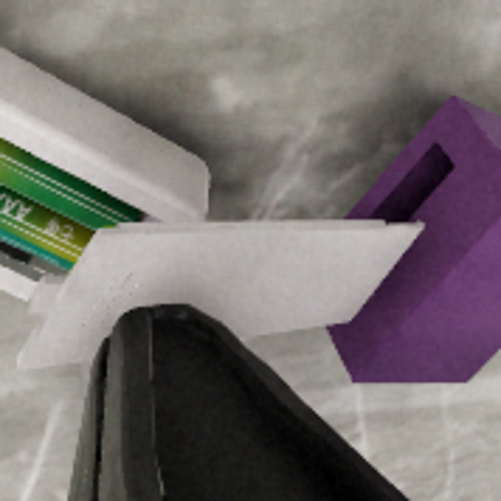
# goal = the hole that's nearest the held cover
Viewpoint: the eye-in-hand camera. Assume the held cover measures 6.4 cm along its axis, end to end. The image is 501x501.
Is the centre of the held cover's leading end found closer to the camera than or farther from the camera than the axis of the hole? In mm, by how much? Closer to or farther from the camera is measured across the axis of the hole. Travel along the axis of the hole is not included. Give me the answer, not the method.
2.8 mm closer
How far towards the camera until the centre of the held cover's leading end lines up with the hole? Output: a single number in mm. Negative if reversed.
-2.8
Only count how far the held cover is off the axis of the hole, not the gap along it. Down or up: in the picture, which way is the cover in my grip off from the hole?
down
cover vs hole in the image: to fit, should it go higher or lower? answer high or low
high
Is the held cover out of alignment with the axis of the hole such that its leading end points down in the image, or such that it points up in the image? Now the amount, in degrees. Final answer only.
8.6 degrees up
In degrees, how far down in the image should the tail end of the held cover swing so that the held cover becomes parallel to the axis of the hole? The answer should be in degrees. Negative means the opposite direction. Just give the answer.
-8.6
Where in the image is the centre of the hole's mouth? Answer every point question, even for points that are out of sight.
(397, 207)
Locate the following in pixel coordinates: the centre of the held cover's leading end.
(388, 271)
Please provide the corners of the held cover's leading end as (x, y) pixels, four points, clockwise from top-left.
(421, 221), (427, 228), (355, 320), (350, 312)
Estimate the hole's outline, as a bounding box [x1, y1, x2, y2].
[343, 140, 455, 274]
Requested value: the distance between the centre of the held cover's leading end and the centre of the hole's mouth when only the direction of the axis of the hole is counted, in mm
2.7
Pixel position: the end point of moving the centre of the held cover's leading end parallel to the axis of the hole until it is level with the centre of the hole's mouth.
(397, 273)
